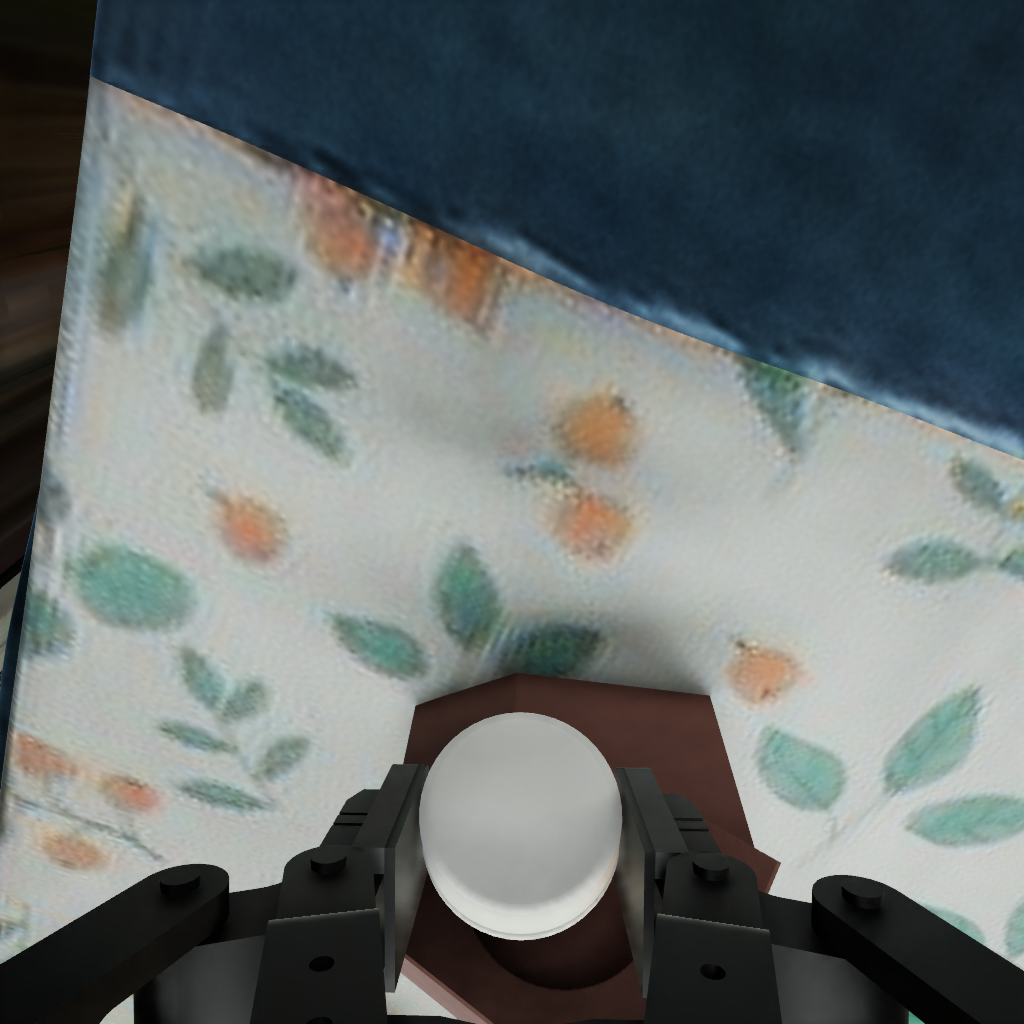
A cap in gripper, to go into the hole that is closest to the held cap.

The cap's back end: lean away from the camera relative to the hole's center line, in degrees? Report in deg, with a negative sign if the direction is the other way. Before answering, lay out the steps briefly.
Leading end at [521, 830]
10 mm back along its center line: [520, 812]
If it were straight, that would be at [518, 804]
The difference has a component of 8.0 px toward the camera
At about 5.25 px/mm, that's 8.0 / 5.25 = 1.5 mm
Its back end leans asin(1.5 / 10) = 9° that way, so its leading end points away from the camera
So: -9

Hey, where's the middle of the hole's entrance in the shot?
[561, 879]

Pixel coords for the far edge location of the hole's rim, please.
[555, 788]

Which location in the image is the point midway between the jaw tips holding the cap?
[520, 828]

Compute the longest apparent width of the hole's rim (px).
203

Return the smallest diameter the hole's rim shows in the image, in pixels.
194

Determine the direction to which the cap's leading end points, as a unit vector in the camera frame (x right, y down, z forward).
[0.02, 0.64, 0.77]

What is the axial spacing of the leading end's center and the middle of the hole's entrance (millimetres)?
30.9

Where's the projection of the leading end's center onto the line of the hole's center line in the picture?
[560, 811]
